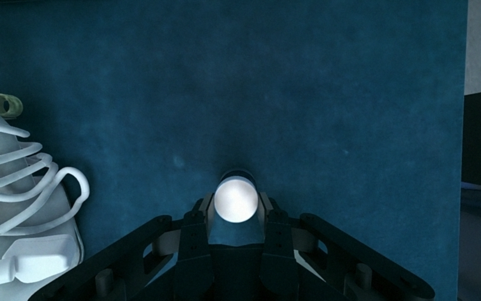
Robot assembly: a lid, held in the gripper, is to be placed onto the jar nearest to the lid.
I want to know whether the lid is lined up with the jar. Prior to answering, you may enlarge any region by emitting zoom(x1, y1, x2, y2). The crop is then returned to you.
zoom(200, 140, 300, 240)
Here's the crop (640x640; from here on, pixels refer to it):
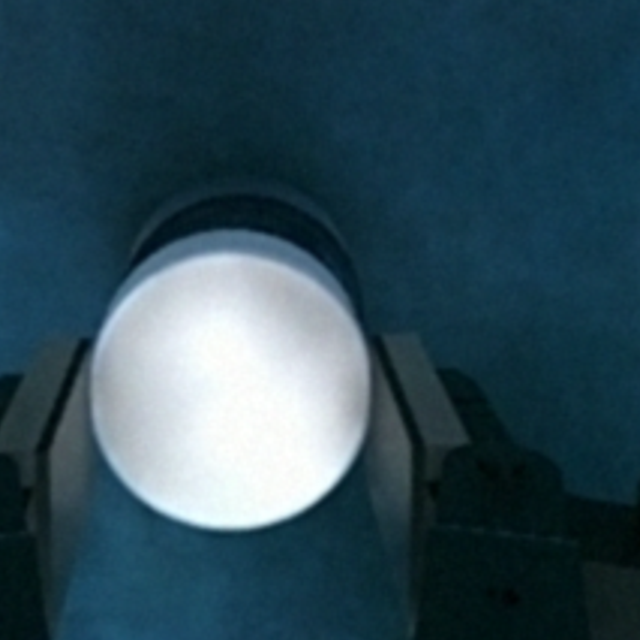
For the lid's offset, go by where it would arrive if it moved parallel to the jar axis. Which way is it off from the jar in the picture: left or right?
Left
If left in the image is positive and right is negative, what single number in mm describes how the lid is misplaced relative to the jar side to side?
+2 mm
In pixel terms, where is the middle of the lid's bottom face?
(231, 361)
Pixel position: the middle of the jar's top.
(242, 338)
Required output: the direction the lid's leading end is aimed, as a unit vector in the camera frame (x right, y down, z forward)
[-0.02, -0.08, 1.00]
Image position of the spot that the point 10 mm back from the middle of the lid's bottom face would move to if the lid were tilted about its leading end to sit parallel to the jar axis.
(231, 387)
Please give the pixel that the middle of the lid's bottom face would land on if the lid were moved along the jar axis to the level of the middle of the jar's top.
(230, 341)
